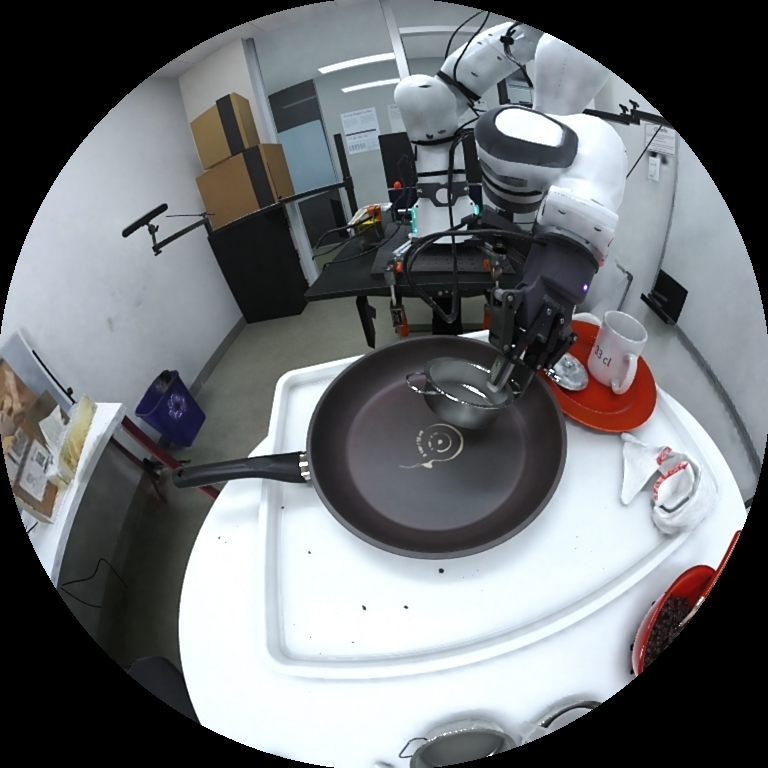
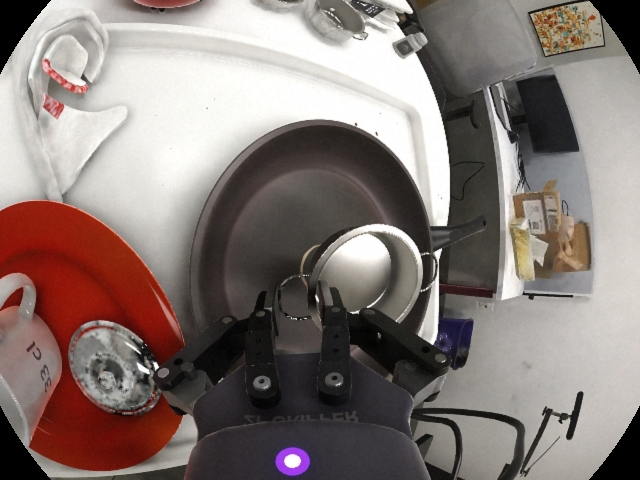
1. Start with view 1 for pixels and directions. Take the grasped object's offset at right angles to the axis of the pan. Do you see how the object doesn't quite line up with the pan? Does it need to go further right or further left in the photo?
It needs to go further left.
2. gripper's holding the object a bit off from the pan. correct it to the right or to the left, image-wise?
to the left
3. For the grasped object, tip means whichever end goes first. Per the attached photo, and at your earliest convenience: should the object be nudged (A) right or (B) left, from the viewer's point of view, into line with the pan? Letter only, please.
B
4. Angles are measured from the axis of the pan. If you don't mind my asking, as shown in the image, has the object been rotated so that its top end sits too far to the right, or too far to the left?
Its top end sits 15° too far to the right.
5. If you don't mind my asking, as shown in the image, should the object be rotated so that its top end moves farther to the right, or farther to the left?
Its top end should move 15° farther to the left.
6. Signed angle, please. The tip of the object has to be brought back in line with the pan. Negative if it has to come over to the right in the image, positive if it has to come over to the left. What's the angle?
-15°
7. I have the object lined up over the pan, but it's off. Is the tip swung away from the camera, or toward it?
Toward the camera.
